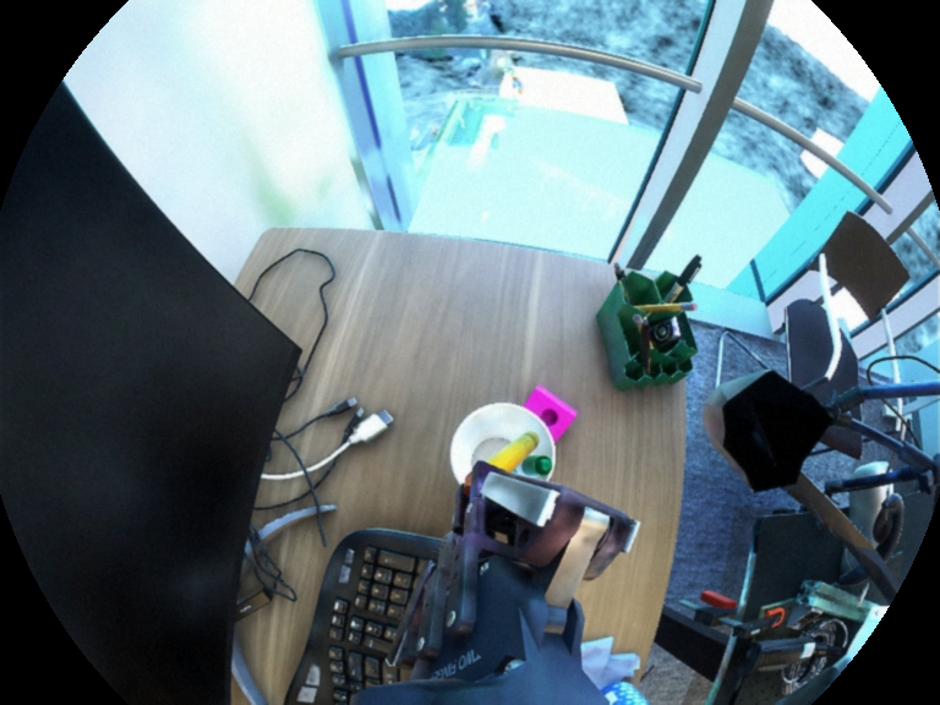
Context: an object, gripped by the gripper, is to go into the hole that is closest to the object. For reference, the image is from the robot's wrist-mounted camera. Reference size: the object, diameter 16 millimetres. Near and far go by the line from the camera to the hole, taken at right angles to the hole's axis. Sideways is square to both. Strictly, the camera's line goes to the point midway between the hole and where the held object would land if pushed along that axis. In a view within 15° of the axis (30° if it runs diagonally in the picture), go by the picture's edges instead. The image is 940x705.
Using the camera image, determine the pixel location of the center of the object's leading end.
(530, 440)

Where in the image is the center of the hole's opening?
(549, 417)

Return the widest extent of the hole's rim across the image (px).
18 px

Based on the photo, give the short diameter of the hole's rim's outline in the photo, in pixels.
17 px

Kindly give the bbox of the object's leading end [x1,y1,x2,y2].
[521, 431, 539, 449]

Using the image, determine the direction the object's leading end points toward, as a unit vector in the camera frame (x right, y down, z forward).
[0.44, 0.00, 0.90]

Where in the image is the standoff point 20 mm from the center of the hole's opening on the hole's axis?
(546, 422)

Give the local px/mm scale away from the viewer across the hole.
0.9

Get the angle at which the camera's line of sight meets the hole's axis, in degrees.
17°

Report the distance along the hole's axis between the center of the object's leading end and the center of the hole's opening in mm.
Hard to tell at this size: roughly 68 to 106 mm. A closer look would settle it.

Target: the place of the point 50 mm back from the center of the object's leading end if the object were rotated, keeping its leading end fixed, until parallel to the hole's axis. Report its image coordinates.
(515, 462)

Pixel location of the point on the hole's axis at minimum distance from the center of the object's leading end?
(532, 445)

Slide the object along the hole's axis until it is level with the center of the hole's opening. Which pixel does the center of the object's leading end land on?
(547, 413)

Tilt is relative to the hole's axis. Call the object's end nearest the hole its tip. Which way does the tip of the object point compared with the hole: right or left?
Right

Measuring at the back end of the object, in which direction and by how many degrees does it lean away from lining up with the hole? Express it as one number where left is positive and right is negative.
+6°

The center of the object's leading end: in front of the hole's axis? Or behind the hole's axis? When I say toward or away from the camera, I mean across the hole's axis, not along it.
In front

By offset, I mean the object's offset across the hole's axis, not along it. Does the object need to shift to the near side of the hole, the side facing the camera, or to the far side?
far
